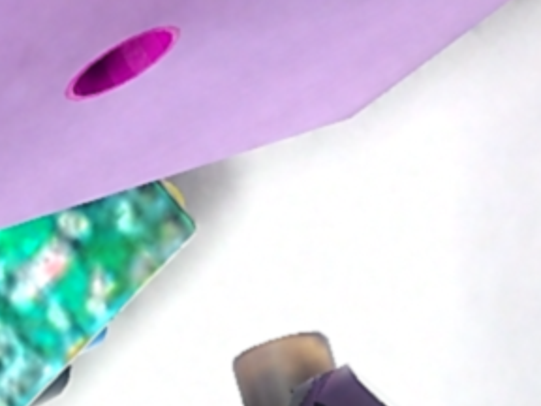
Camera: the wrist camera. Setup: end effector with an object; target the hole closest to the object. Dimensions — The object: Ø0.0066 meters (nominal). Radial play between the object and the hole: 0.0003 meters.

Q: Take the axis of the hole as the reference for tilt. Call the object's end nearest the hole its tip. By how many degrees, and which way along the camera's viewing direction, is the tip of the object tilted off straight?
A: 11.6° away from the camera
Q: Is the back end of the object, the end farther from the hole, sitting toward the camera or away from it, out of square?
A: Toward the camera
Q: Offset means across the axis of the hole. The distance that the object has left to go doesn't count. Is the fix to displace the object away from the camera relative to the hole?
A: No
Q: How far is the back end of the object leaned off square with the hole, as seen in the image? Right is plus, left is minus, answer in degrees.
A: -12.9°
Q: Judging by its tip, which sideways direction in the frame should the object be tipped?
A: Left
